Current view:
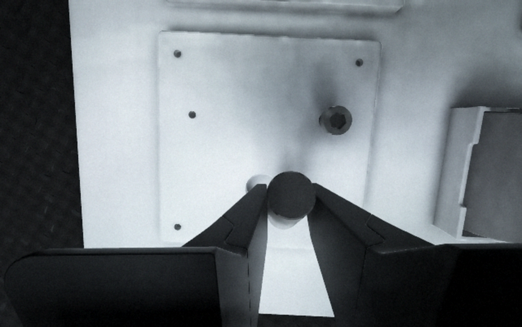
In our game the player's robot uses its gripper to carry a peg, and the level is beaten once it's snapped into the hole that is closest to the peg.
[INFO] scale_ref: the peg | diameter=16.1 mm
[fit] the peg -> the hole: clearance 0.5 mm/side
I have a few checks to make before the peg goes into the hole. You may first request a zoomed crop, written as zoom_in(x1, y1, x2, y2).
zoom_in(140, 77, 390, 327)
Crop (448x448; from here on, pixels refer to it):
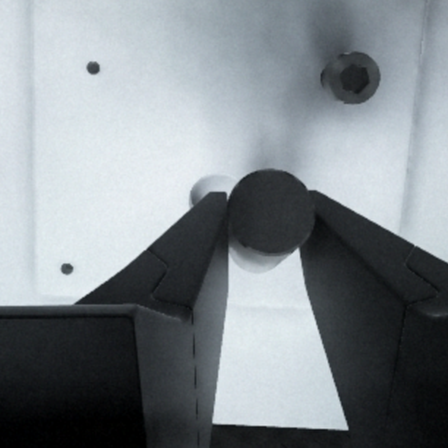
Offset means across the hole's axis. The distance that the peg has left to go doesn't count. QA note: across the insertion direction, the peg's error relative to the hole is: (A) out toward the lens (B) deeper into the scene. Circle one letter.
B
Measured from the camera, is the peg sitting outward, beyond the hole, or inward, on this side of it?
Outward
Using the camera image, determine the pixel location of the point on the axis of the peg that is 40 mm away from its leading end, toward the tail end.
(267, 219)
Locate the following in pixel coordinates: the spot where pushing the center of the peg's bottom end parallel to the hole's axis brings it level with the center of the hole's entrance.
(253, 231)
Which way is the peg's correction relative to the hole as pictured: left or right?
Left
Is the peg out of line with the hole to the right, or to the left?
right
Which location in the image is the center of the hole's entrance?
(217, 201)
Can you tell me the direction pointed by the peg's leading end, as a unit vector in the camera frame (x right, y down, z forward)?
[0.03, 0.30, 0.95]
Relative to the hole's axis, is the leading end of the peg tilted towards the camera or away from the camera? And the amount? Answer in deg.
Away, 27°
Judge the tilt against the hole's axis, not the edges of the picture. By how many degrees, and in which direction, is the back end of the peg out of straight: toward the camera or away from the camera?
27°, toward the camera
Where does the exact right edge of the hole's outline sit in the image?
(246, 197)
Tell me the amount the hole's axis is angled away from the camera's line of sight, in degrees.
15°
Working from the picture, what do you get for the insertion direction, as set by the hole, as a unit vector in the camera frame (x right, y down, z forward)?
[0.01, -0.16, 0.99]
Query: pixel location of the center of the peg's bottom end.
(256, 243)
